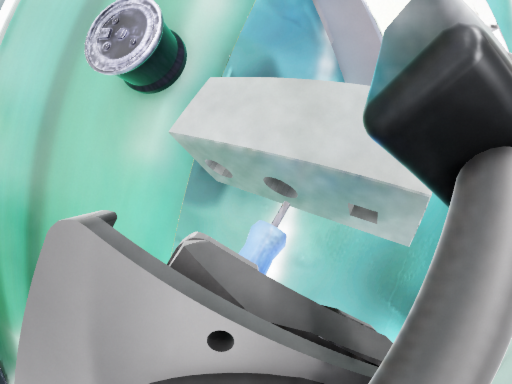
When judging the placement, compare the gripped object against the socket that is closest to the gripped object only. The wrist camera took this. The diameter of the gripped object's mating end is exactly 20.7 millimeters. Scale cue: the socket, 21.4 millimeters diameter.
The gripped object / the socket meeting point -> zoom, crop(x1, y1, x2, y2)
crop(250, 150, 370, 270)
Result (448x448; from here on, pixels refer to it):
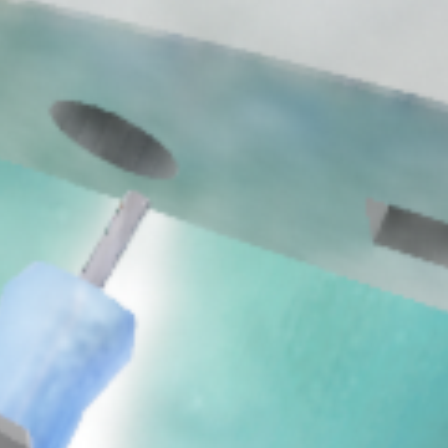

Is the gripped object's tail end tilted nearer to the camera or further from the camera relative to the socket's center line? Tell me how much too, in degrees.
1° further

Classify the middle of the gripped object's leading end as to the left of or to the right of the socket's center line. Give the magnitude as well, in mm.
7.2 mm right

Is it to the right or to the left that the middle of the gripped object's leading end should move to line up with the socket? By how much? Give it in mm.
7.2 mm left

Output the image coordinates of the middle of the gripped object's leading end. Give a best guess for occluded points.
[139, 197]

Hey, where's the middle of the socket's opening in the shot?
[113, 141]

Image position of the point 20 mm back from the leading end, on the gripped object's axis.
[71, 317]

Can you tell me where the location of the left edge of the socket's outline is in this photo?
[49, 108]

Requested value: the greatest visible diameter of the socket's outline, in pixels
143

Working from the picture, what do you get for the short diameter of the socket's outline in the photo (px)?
46

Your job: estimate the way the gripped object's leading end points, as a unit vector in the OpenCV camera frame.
[0.50, -0.83, 0.25]

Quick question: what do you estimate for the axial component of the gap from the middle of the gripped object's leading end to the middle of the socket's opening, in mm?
6.4

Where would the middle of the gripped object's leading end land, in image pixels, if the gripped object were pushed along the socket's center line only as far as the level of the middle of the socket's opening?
[158, 160]

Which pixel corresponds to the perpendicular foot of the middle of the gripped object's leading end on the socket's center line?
[94, 177]

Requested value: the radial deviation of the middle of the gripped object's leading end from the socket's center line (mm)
7.4

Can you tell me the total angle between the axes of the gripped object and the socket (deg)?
3
